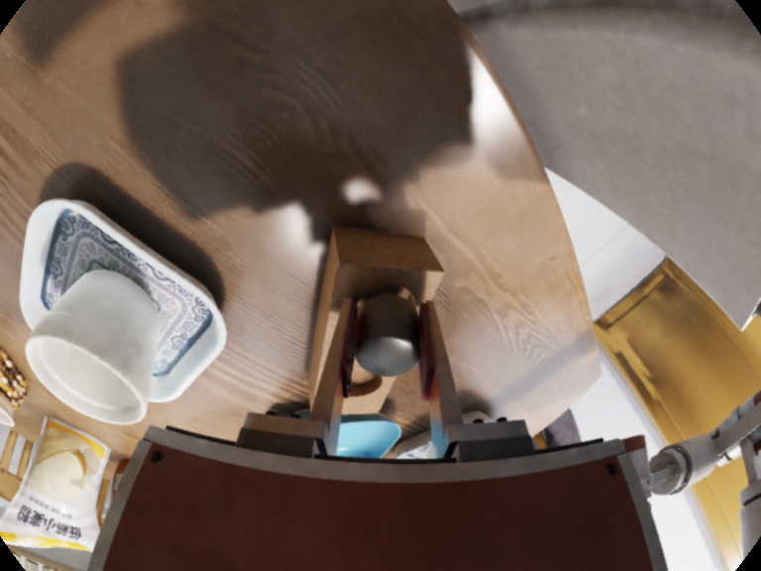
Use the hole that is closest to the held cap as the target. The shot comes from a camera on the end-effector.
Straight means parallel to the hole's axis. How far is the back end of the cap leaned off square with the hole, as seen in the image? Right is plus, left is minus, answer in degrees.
-12°
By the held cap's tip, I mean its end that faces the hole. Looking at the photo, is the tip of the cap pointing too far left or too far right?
It's pointing too far right.
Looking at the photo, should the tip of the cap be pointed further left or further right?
It should be pointed further left.
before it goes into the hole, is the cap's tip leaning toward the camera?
no
